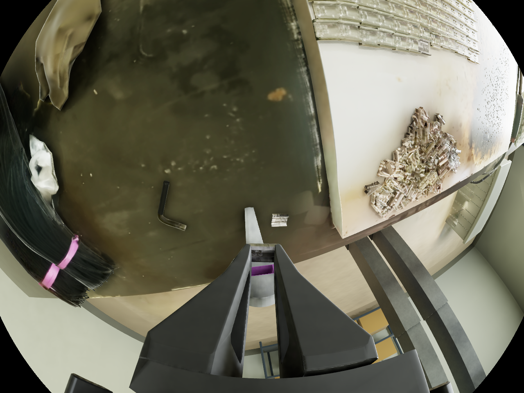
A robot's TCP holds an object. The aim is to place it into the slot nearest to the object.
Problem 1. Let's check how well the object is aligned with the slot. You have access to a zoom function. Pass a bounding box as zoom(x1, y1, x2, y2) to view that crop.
zoom(230, 220, 330, 320)
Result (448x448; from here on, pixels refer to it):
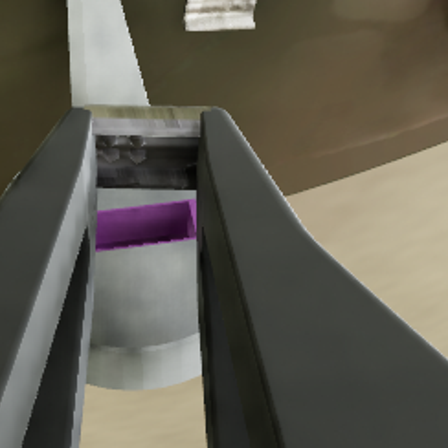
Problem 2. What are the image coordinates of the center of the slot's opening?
(130, 227)
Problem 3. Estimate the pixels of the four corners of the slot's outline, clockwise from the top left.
(65, 216), (188, 201), (196, 236), (69, 252)
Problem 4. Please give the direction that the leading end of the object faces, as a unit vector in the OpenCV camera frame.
[0.01, 0.79, 0.61]
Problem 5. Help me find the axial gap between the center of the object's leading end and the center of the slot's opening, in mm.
11.9 mm
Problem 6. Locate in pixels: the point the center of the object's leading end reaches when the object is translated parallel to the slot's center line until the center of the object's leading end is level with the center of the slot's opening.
(149, 231)
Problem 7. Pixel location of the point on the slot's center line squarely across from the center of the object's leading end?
(127, 174)
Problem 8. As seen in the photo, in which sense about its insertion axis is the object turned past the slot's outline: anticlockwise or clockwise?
clockwise
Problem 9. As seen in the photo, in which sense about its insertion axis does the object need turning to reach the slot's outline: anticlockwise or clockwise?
anticlockwise
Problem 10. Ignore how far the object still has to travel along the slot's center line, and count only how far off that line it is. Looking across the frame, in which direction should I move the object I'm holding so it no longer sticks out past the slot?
To the left.
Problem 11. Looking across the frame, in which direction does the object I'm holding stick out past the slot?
To the right.
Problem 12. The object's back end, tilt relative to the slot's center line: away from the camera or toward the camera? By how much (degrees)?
Toward, 5 degrees
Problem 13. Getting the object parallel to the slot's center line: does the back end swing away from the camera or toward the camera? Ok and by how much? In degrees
Away, 5 degrees
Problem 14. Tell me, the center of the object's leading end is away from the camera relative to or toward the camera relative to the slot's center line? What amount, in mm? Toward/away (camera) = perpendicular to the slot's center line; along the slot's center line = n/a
Toward, 0.9 mm
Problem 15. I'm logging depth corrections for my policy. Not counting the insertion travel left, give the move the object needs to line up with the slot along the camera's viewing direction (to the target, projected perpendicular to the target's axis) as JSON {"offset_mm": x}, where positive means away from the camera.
{"offset_mm": 0.9}
